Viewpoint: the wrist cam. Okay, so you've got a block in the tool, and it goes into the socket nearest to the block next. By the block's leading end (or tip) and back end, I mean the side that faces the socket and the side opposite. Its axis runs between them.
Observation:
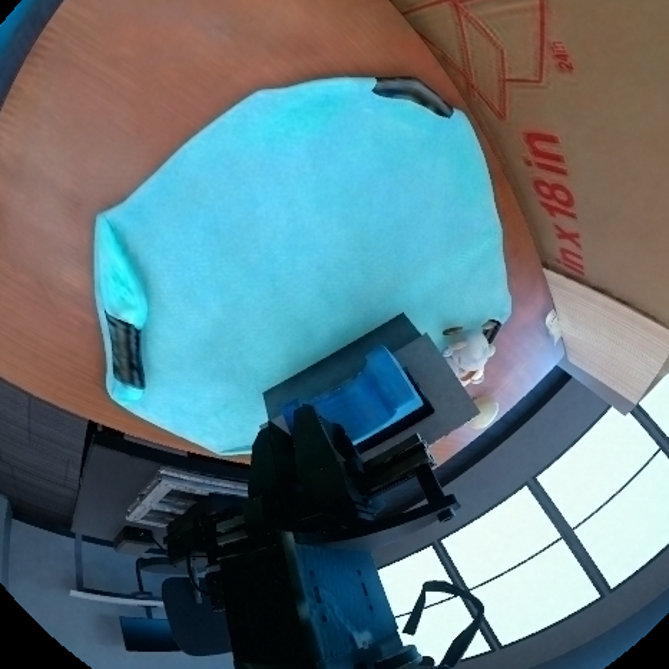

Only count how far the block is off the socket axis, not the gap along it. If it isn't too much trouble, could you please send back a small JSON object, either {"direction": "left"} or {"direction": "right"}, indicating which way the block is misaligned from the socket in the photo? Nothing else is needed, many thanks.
{"direction": "left"}

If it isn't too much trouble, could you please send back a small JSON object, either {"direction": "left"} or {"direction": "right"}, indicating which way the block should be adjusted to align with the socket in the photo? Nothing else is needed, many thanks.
{"direction": "right"}

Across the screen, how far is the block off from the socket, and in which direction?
4.1 mm to the left

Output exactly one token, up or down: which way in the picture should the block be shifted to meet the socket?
down

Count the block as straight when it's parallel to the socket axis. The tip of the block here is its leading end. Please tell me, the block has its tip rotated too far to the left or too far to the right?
Too far to the right.

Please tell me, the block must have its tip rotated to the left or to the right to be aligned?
To the left.
